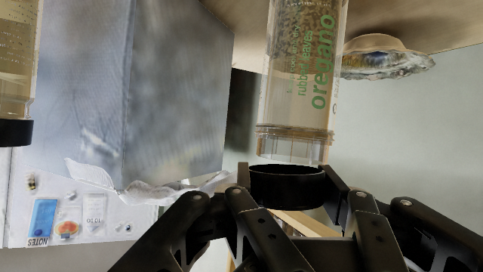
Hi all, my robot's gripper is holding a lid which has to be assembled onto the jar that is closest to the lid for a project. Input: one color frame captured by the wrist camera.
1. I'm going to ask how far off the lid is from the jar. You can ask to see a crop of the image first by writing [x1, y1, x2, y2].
[210, 90, 360, 240]
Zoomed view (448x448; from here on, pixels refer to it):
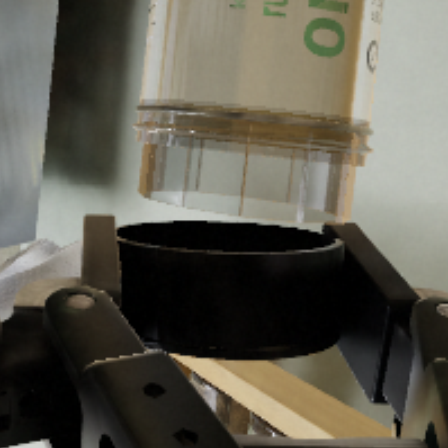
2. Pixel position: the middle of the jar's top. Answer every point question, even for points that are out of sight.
(241, 205)
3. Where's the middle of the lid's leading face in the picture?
(221, 234)
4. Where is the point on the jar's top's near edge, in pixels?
(241, 217)
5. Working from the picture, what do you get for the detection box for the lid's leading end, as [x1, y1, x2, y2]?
[106, 220, 343, 253]
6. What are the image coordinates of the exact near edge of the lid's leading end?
(218, 253)
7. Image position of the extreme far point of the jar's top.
(241, 197)
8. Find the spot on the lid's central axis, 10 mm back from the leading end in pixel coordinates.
(220, 280)
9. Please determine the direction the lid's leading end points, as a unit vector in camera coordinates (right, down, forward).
[0.01, -1.00, -0.01]
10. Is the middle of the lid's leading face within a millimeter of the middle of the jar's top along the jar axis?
No
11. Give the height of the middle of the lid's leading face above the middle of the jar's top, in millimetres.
7 mm
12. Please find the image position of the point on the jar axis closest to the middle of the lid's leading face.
(237, 238)
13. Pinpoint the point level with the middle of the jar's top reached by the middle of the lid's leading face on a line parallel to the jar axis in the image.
(225, 202)
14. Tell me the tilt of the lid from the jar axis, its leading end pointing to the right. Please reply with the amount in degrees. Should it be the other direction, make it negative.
-5
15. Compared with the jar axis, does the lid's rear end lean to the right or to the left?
Right
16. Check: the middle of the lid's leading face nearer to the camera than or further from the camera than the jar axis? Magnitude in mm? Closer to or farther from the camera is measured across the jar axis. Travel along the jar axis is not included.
Hard to tell from this view: probably between 7 mm nearer and 14 mm further. I'd look again from closer, or from another side.
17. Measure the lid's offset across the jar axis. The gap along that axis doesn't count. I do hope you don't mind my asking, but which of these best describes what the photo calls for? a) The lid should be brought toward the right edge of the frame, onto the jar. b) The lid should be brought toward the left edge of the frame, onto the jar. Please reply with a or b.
a
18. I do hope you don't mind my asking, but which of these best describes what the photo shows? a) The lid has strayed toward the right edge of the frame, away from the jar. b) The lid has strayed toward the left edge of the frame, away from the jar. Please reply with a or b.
b
